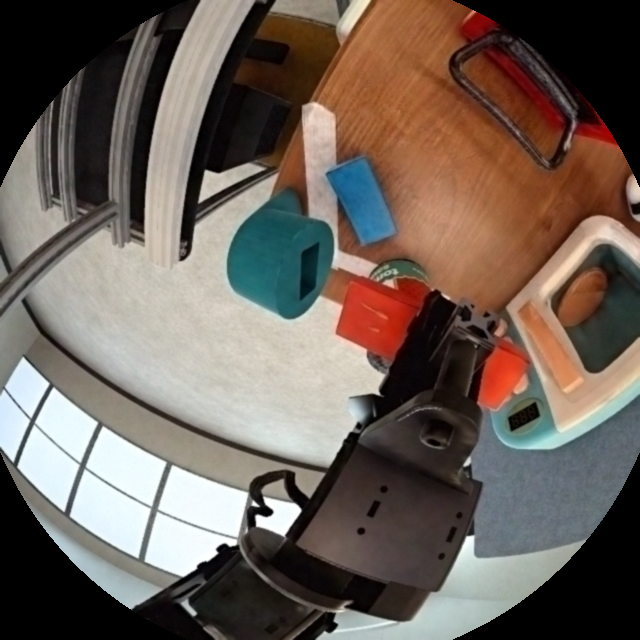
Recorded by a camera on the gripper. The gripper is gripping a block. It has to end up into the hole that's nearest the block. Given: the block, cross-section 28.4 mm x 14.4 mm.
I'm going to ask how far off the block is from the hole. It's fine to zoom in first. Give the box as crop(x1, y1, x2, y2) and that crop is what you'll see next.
crop(170, 160, 560, 550)
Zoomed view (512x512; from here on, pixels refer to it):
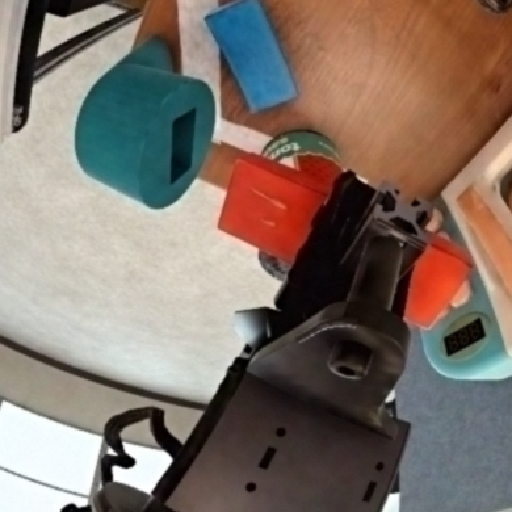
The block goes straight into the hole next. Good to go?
Not yet. Tilt the block's tail end 2 deg away from the camera, pivoting on its leading end. Roll it 17 deg counterclockwise, as seen from its tail end. Move the block 8.0 mm up in the image and 6.3 mm away from the camera. Then guide it straight in.
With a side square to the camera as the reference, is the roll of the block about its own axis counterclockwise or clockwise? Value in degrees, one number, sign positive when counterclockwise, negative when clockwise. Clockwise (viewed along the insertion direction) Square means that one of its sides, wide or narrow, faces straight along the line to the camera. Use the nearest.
22
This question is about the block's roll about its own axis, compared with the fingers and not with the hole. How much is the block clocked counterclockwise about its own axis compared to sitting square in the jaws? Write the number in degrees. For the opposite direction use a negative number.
-26
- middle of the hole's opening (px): (182, 146)
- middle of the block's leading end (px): (233, 189)
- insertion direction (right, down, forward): [-0.85, -0.40, 0.34]
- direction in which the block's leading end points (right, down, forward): [-0.84, -0.40, 0.37]
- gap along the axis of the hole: 28.9 mm
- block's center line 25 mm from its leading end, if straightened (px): (296, 217)
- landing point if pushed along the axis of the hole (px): (169, 162)
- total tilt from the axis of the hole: 2 deg
